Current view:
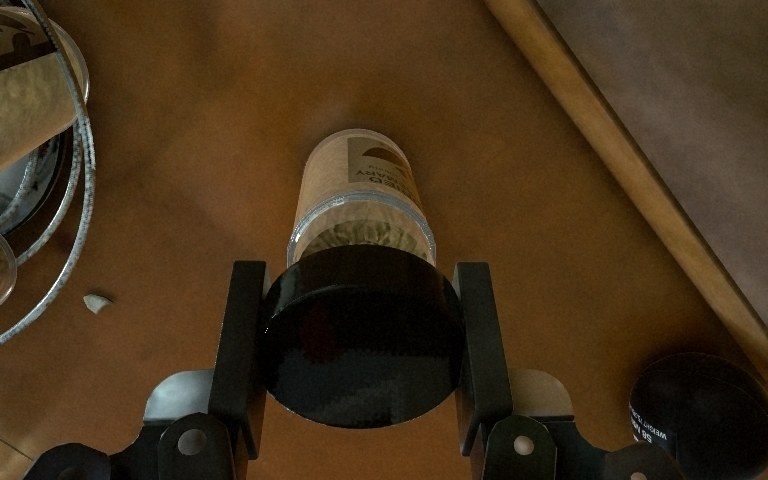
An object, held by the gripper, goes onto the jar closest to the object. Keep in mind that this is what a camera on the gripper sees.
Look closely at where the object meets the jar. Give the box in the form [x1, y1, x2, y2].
[190, 80, 580, 470]
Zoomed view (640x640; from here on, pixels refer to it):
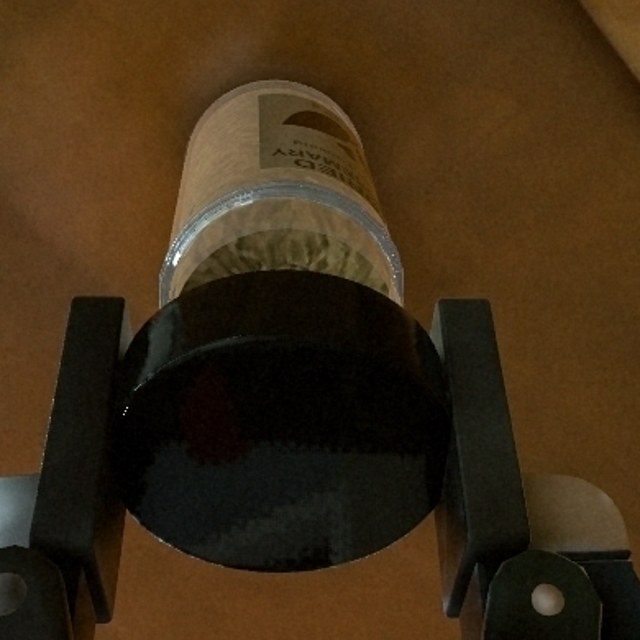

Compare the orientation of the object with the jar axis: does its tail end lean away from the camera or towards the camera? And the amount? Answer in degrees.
away, 13°

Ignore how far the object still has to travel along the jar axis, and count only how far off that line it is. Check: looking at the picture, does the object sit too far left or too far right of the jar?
Too far left

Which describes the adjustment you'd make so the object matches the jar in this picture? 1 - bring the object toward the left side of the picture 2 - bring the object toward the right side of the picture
2

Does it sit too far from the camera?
No.

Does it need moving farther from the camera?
Yes.
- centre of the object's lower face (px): [282, 397]
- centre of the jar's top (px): [285, 332]
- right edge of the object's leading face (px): [444, 391]
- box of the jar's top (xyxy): [166, 223, 403, 432]
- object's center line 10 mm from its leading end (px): [282, 452]
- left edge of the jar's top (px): [163, 340]
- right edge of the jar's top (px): [405, 325]
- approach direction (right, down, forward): [-0.06, -0.41, 0.91]
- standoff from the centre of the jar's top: 32 mm
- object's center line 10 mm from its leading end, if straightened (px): [284, 438]
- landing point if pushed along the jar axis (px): [276, 294]
